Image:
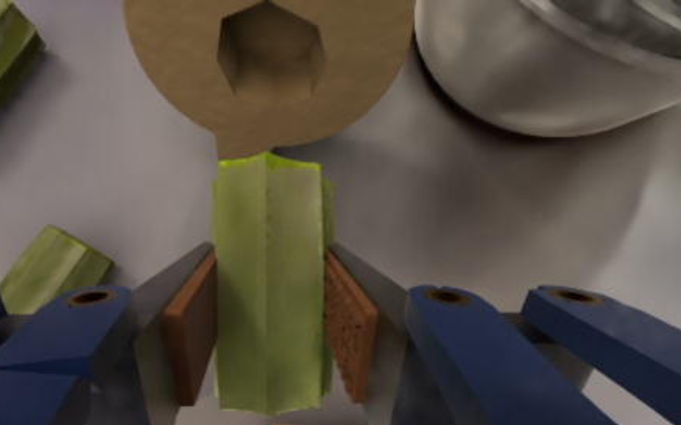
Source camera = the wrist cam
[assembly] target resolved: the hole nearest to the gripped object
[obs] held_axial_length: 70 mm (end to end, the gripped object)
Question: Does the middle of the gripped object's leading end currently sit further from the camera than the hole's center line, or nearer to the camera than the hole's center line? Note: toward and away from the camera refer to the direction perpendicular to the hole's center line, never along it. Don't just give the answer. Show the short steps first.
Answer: Leading end at (269, 180), hole at (270, 64)
Gap along the axis ≈ 51.9 mm
Pushed straight in, it lands at (272, 32)
Its miss has a component of 31.5 px nearer to the camera
Scale that way ≈ 2.68 px/mm
Offset = 31.5 / 2.68 = 11.8 mm
Answer: Nearer
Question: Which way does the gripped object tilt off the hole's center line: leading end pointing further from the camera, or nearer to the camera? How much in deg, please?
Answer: Nearer, 6°
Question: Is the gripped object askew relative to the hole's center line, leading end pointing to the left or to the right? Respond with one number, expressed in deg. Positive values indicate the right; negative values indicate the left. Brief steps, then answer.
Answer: Leading end at (269, 180)
50 mm back along its center line: (270, 334)
If it were straight, that would be at (267, 335)
The difference has a component of 3.2 px to the right
At about 3.16 px/mm, that's 3.2 / 3.16 = 1.0 mm
Its rear end leans asin(1.0 / 50) = 1° that way, so its leading end points to the left
Answer: -1
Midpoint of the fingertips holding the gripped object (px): (271, 275)
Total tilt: 6°
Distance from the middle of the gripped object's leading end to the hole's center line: 11.8 mm
